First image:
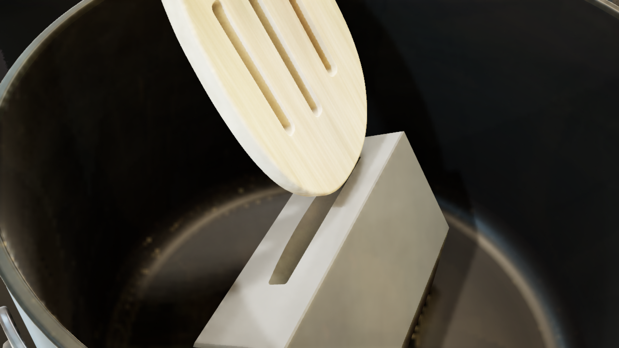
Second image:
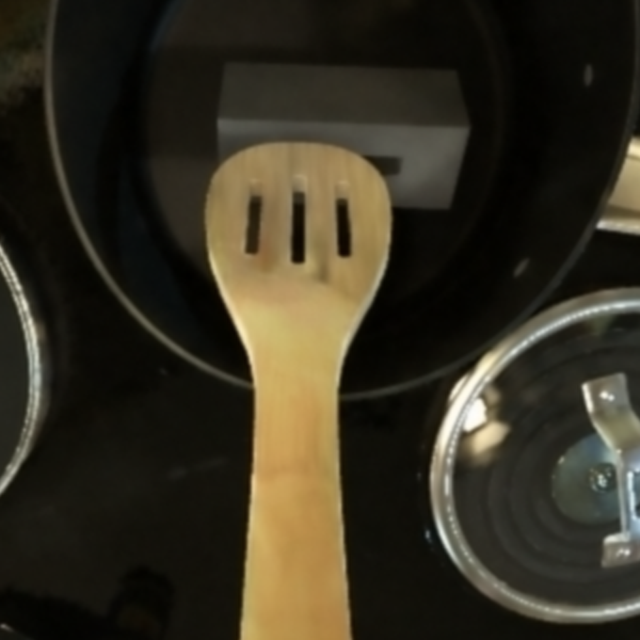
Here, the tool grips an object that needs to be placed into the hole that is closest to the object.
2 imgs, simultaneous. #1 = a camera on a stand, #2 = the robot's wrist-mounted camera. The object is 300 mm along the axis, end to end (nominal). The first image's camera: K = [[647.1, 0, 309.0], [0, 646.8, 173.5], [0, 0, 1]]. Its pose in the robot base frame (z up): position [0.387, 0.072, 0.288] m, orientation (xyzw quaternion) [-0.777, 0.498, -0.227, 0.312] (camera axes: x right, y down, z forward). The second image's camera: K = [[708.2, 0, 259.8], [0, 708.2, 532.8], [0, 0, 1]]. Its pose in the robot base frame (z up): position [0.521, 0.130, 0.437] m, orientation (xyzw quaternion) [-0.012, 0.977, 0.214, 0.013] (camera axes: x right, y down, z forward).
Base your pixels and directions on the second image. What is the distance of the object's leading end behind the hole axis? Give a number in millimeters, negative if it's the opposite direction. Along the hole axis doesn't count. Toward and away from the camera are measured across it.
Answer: -10.3

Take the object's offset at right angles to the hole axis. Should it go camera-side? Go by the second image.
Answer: No.

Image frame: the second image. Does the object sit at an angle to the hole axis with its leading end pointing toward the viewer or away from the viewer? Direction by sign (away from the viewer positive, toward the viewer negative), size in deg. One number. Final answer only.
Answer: 0
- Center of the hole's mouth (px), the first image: (314, 215)
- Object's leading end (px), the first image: (345, 173)
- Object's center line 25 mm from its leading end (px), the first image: (307, 102)
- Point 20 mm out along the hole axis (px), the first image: (283, 162)
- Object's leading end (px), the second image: (299, 148)
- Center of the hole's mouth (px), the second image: (326, 166)
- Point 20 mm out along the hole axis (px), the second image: (327, 197)
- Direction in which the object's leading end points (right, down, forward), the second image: [0.04, -0.83, 0.56]
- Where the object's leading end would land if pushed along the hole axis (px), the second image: (300, 139)
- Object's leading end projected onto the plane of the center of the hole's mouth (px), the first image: (354, 190)

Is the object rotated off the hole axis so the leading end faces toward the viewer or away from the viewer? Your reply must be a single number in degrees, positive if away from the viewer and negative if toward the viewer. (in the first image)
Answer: 0

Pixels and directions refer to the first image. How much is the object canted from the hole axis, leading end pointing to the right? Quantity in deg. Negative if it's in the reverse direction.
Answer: 0

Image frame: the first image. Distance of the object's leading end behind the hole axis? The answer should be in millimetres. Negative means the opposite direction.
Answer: 1.3

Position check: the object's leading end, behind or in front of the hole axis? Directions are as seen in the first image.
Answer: Behind
